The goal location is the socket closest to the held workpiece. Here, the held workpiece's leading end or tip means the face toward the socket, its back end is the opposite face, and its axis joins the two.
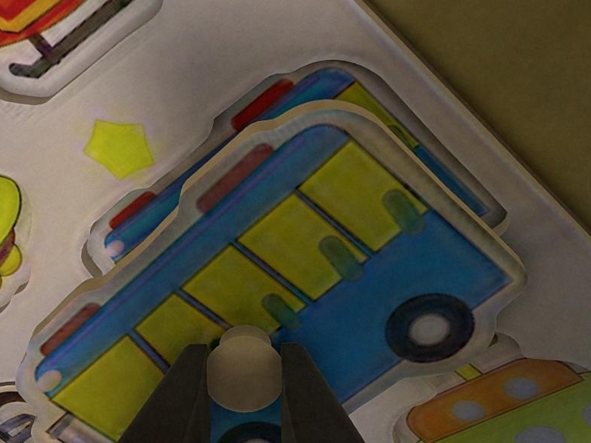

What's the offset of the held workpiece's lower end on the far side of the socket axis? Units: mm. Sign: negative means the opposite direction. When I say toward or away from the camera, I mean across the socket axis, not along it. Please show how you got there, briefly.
Leading end at [248, 337], socket at [265, 254]
Gap along the axis ≈ 23.5 mm
Pushed straight in, it lands at [272, 242]
Its miss has a component of 12.9 px to the near side
Scale that way ≈ 4.05 px/mm
Offset = 12.9 / 4.05 = 3.2 mm
Answer: -3.2
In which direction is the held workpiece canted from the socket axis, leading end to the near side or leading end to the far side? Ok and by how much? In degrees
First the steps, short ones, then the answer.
Leading end at [248, 337]
10 mm back along its center line: [247, 382]
If it were straight, that would be at [236, 387]
The difference has a component of 6.5 px to the near side
At about 4.43 px/mm, that's 6.5 / 4.43 = 1.5 mm
Its back end leans asin(1.5 / 10) = 9° that way, so its leading end points to the far side
Answer: Far side, 9°
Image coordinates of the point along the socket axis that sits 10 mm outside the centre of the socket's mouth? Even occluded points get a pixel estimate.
[256, 290]
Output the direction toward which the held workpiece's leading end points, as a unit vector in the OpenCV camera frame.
[0.00, -0.44, 0.90]
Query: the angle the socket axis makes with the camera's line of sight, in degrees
42°
